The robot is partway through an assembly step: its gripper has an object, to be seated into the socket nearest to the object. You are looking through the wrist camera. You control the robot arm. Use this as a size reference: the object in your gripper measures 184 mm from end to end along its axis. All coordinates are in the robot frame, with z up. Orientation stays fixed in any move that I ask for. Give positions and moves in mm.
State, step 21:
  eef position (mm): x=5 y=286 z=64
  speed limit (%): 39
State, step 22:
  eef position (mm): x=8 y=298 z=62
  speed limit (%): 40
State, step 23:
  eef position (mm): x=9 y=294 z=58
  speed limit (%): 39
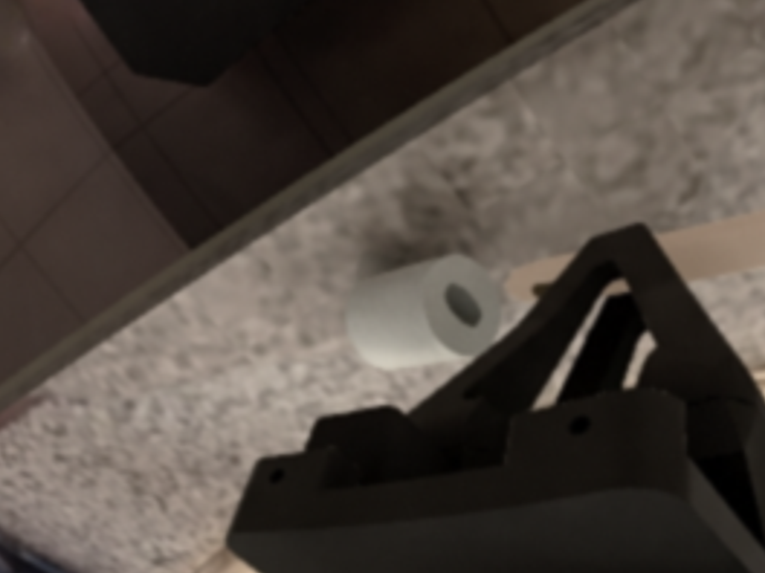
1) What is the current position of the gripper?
x=9 y=294 z=58
